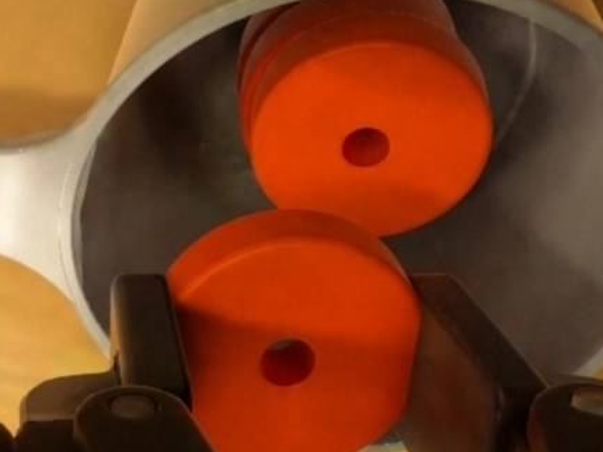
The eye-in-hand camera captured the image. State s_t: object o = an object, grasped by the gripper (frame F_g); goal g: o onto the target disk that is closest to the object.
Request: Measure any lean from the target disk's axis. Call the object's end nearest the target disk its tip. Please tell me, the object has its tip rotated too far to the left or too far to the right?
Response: Too far to the left.
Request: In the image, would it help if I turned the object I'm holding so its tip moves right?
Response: Yes
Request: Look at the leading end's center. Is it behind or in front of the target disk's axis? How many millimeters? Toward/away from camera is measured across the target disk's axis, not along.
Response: 3.2 mm behind
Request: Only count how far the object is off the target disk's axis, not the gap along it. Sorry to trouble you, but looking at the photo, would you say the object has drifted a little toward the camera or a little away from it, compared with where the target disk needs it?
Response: away
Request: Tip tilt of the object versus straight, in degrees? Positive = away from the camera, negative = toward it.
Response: +12°
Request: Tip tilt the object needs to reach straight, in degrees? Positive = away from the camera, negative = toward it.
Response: -12°
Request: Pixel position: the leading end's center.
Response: (277, 327)
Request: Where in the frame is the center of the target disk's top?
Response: (368, 147)
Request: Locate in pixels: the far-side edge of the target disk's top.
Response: (367, 240)
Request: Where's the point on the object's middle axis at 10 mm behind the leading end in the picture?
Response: (290, 364)
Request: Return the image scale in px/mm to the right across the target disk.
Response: 6.6
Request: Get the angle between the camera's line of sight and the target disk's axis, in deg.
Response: 34
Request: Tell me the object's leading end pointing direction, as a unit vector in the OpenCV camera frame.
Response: [0.00, -0.52, 0.85]
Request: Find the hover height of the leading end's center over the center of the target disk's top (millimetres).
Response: 38.1
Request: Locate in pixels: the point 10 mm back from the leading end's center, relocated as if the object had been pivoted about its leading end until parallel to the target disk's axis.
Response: (276, 377)
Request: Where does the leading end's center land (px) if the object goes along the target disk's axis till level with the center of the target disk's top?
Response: (281, 169)
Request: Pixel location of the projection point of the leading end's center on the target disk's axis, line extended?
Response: (378, 307)
